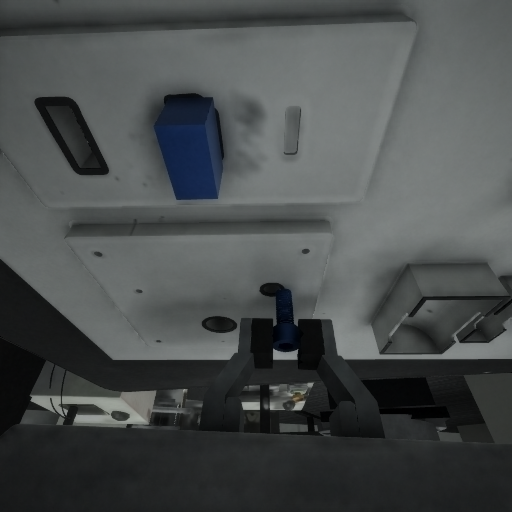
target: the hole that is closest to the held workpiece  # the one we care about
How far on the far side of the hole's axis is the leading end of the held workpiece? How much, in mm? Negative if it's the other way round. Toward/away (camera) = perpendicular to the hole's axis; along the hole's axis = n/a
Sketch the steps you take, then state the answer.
Leading end at (283, 292), hole at (272, 289)
Gap along the axis ≈ 0.7 mm
Pushed straight in, it lands at (283, 291)
Its miss has a component of 1.8 px away from the camera
Scale that way ≈ 1.1 px/mm
Offset = 1.8 / 1.1 = 1.6 mm
So: 1.6
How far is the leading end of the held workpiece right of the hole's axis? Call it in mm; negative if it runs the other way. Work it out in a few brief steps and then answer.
Leading end at (283, 292), hole at (272, 289)
Gap along the axis ≈ 0.7 mm
Pushed straight in, it lands at (283, 291)
Its miss has a component of 11.1 px right
Scale that way ≈ 1.97 px/mm
Offset = 11.1 / 1.97 = 5.6 mm
So: 5.6
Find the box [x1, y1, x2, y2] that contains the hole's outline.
[263, 284, 280, 294]
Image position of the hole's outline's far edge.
(272, 294)
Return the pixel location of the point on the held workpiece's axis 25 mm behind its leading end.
(285, 338)
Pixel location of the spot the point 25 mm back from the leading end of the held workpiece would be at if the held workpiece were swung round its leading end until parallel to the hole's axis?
(286, 338)
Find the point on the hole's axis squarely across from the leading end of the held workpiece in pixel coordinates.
(272, 291)
